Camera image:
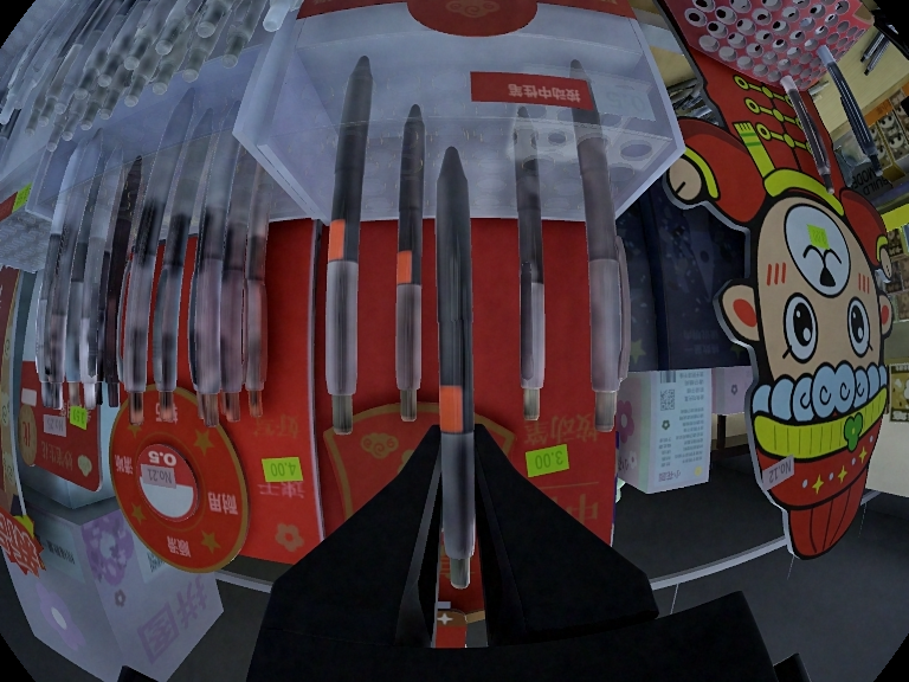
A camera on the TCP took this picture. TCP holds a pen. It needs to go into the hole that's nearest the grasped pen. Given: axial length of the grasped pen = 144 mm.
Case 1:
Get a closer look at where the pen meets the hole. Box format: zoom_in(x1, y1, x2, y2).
zoom_in(370, 120, 500, 250)
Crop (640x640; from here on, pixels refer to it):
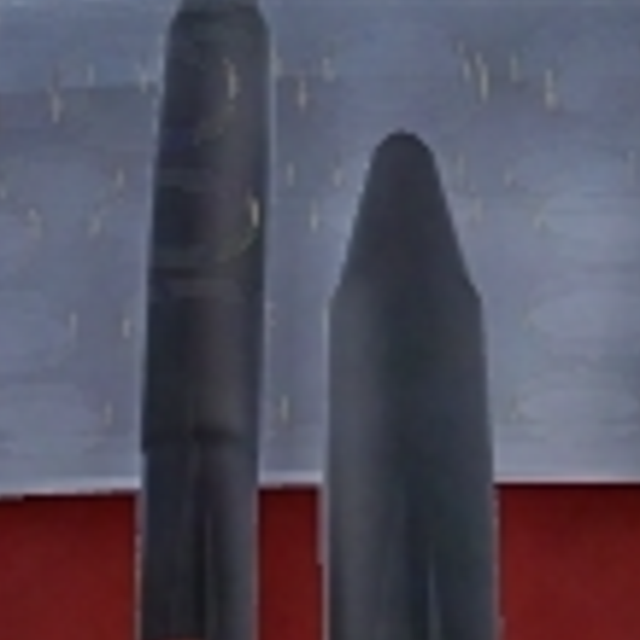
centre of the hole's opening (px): (391, 95)
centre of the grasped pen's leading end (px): (401, 140)
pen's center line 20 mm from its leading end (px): (407, 400)
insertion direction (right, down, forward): [-0.01, -1.00, 0.10]
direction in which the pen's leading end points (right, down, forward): [-0.02, -1.00, 0.05]
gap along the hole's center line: 5.6 mm
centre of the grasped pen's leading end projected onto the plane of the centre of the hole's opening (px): (400, 76)
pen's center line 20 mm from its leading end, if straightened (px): (403, 393)

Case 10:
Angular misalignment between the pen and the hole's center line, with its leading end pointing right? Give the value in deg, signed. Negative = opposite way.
-1

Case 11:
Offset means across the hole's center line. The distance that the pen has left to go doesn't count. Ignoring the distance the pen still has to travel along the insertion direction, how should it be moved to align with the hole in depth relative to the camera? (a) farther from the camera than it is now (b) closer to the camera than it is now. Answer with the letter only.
a

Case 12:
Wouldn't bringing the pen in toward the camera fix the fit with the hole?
No
